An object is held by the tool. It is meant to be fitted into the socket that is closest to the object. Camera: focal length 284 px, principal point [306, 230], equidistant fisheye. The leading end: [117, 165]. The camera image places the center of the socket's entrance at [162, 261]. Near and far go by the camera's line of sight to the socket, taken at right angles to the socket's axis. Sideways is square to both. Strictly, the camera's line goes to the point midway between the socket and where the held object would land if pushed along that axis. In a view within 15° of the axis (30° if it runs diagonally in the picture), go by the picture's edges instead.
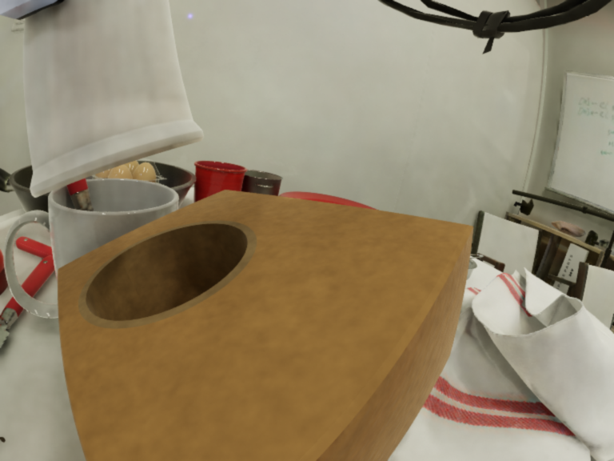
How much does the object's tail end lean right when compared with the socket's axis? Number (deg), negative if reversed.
1
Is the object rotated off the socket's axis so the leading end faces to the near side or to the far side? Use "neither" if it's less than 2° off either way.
neither
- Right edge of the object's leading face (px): [201, 140]
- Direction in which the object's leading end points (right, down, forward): [0.15, 0.91, 0.38]
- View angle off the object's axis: 89°
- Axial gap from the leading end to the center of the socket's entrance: 28 mm
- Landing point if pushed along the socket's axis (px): [152, 264]
